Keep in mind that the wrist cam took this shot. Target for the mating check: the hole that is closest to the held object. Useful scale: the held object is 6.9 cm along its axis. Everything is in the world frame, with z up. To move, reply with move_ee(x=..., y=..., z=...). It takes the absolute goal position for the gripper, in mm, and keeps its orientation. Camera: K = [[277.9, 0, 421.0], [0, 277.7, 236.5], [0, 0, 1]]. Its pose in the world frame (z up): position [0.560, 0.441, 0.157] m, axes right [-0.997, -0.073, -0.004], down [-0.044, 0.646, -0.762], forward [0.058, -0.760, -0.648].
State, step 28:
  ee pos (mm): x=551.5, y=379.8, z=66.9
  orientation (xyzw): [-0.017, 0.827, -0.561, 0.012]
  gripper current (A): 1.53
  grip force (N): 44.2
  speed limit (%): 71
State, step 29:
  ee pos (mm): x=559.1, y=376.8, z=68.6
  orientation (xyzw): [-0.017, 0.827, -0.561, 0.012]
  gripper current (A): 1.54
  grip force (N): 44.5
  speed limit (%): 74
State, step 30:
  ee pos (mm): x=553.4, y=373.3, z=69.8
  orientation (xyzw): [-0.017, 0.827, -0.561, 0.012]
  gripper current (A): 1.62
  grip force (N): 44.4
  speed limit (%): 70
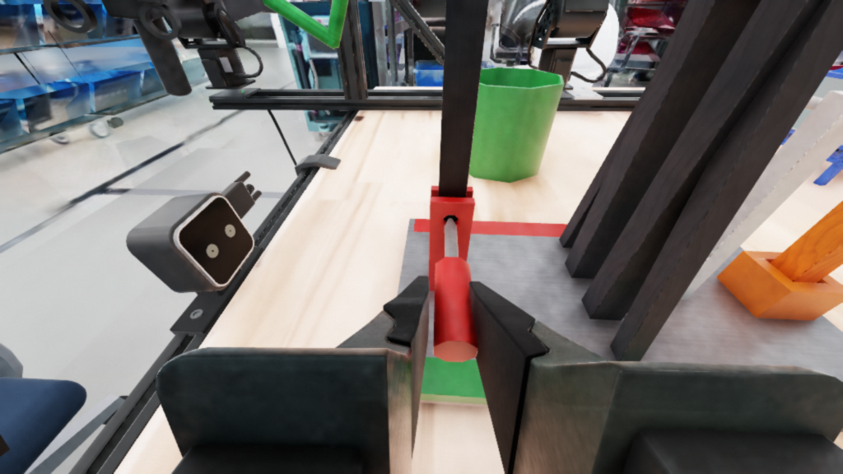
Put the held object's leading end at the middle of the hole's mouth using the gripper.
move_ee(x=552.9, y=371.7, z=67.2)
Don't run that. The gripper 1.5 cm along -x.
move_ee(x=538.4, y=373.3, z=69.8)
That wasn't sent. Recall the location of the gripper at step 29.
x=559.1, y=376.8, z=68.6
